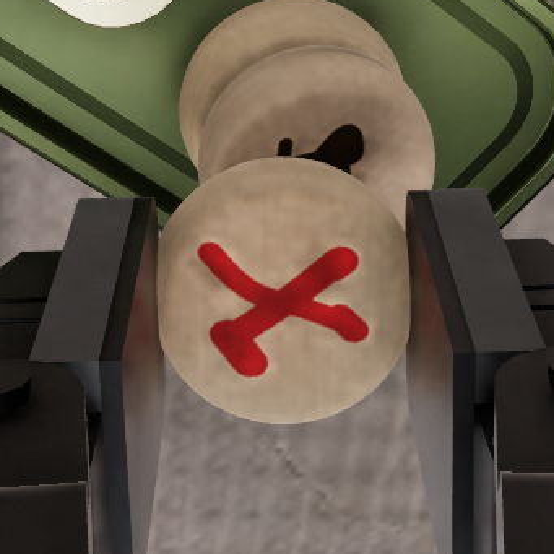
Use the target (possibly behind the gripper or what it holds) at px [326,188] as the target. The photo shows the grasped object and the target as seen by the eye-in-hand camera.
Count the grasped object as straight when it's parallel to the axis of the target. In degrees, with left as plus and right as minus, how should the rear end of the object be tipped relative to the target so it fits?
-5°
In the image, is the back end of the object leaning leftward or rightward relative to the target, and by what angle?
Leftward, 5°
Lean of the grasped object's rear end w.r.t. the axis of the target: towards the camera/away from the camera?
towards
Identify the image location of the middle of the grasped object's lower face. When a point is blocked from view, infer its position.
[282, 269]
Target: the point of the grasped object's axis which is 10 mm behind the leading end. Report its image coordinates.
[283, 310]
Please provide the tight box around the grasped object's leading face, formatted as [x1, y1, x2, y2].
[159, 152, 406, 382]
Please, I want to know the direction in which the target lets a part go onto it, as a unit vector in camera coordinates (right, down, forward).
[-0.17, -0.52, 0.84]
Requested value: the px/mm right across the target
9.8
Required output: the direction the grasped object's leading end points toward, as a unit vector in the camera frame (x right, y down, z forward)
[0.00, -0.29, 0.96]
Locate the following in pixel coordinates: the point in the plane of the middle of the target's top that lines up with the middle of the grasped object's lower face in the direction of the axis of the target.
[259, 195]
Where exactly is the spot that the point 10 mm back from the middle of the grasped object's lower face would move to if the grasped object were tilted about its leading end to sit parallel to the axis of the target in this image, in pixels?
[302, 334]
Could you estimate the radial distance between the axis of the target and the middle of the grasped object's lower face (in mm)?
6.9 mm
